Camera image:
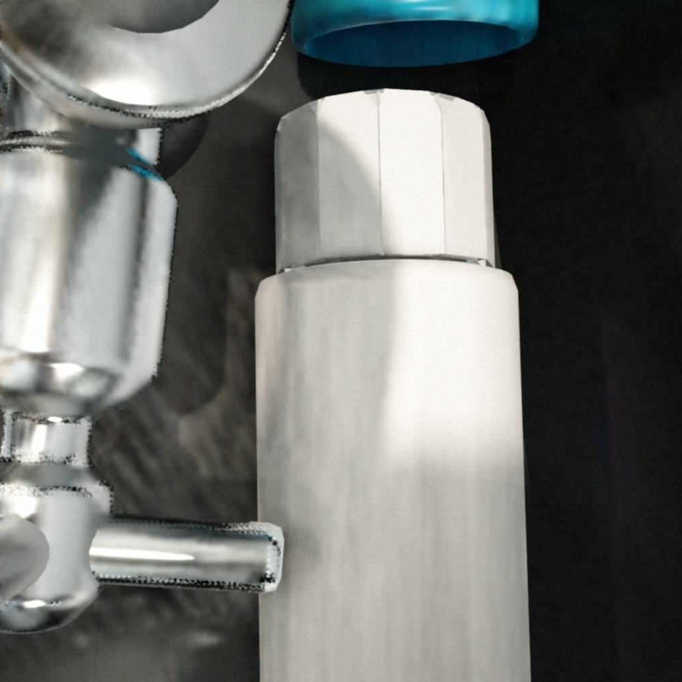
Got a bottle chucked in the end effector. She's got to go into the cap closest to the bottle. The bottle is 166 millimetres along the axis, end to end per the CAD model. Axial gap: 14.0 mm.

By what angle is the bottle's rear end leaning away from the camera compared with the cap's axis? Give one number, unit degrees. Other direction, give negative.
-15

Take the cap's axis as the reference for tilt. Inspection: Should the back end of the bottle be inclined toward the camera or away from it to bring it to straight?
The back end should be inclined 15° away from the camera.

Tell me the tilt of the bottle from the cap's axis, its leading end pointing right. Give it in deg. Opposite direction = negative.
-1

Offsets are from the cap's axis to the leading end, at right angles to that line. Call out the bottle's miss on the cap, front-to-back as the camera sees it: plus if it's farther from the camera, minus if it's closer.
-7.4 mm

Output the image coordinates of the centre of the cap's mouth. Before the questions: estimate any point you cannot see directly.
[412, 45]

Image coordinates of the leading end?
[381, 132]

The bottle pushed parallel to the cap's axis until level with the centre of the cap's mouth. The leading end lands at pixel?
[380, 36]

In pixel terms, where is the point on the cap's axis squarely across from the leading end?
[412, 135]
